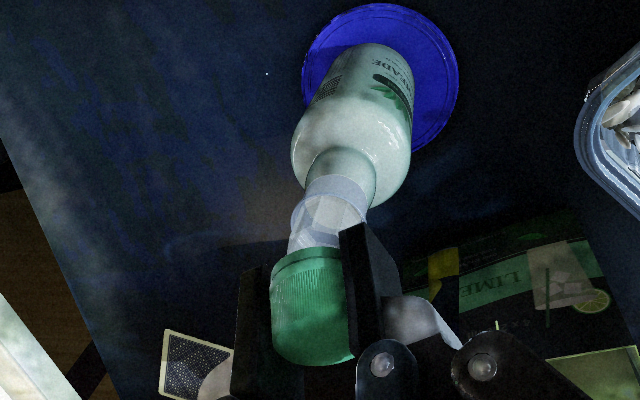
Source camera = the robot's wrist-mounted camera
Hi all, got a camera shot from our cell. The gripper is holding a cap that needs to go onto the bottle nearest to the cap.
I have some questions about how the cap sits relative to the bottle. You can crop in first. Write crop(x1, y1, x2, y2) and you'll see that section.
crop(180, 180, 380, 380)
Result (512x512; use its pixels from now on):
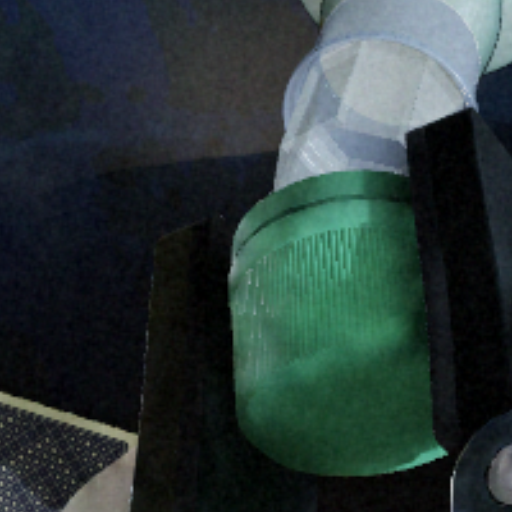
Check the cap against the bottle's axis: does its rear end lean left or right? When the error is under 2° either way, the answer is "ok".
right
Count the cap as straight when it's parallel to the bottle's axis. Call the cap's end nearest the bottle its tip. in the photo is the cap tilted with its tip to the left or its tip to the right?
left
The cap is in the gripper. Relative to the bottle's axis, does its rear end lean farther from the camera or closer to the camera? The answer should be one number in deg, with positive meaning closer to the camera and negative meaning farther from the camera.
-11
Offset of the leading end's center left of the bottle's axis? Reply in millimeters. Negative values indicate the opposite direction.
-1
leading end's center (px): (348, 242)
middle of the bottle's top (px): (357, 192)
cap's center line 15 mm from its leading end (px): (361, 365)
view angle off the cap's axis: 54°
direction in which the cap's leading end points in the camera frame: [-0.09, -0.71, 0.70]
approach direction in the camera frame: [0.17, -0.50, 0.85]
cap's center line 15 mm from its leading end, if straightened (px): (320, 338)
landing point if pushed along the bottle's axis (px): (363, 192)
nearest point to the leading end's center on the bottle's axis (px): (343, 242)
